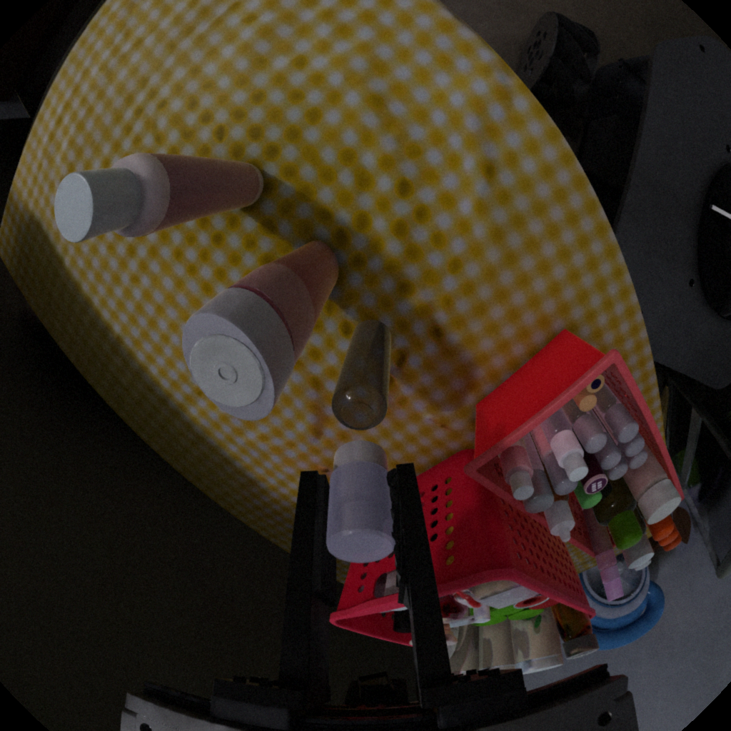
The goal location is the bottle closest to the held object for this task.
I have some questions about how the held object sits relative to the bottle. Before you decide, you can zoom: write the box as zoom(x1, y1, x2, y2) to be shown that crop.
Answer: zoom(240, 370, 480, 610)
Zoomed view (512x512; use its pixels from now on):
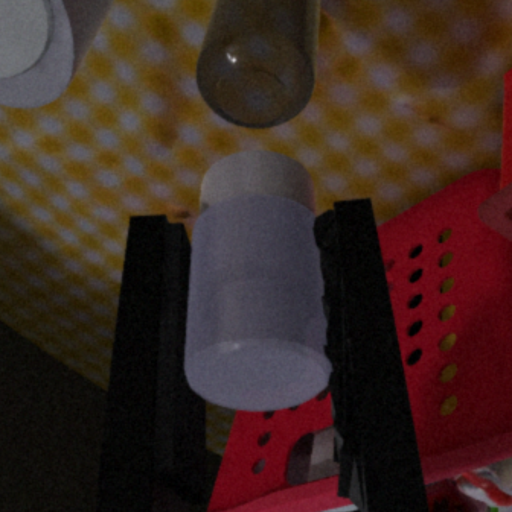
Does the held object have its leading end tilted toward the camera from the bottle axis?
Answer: no
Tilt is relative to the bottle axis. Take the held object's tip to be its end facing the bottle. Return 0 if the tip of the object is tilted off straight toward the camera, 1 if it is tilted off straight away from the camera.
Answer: 1
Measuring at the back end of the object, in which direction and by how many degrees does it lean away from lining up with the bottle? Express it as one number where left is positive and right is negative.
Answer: -6.0°
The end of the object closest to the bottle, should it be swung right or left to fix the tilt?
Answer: It should be swung right.
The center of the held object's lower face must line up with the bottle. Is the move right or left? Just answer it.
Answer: left
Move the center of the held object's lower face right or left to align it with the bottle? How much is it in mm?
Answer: 4.8 mm left
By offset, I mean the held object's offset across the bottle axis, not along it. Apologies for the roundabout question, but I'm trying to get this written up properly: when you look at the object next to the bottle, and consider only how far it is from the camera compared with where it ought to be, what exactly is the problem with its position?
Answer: It's too close to the camera
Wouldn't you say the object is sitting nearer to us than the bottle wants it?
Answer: Yes
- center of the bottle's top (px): (251, 99)
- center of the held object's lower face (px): (257, 191)
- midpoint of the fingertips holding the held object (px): (257, 254)
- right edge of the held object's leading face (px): (313, 195)
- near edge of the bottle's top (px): (255, 70)
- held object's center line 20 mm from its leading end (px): (257, 266)
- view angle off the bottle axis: 39.8 degrees
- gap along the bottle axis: 32.2 mm
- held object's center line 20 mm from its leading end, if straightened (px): (246, 267)
